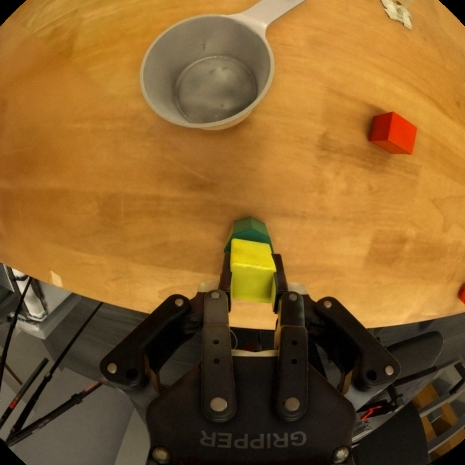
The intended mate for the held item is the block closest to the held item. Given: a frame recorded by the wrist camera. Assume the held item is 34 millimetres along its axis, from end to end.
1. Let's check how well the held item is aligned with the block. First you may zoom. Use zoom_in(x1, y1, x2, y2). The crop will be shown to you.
zoom_in(200, 210, 300, 310)
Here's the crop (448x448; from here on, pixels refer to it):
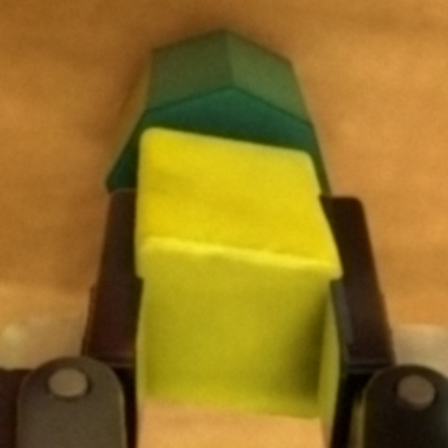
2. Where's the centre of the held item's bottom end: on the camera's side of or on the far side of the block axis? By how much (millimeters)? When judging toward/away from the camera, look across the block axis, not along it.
1.9 mm to the far side
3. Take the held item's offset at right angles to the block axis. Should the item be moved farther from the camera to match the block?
No
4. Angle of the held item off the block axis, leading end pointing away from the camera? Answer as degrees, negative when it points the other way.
-5
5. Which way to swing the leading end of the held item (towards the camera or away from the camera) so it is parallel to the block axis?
Away
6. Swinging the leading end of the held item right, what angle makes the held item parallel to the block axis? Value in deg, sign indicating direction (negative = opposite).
0
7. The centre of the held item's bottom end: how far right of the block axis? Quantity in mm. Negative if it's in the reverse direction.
0.5
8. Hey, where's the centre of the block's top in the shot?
(220, 195)
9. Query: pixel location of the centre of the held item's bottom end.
(225, 213)
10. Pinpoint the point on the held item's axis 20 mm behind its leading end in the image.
(230, 281)
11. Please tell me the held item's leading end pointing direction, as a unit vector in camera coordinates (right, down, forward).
[0.03, -0.41, 0.91]
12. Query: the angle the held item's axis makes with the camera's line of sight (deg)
31
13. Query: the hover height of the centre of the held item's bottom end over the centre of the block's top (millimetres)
3.4
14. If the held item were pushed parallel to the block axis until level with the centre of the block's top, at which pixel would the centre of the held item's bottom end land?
(224, 205)
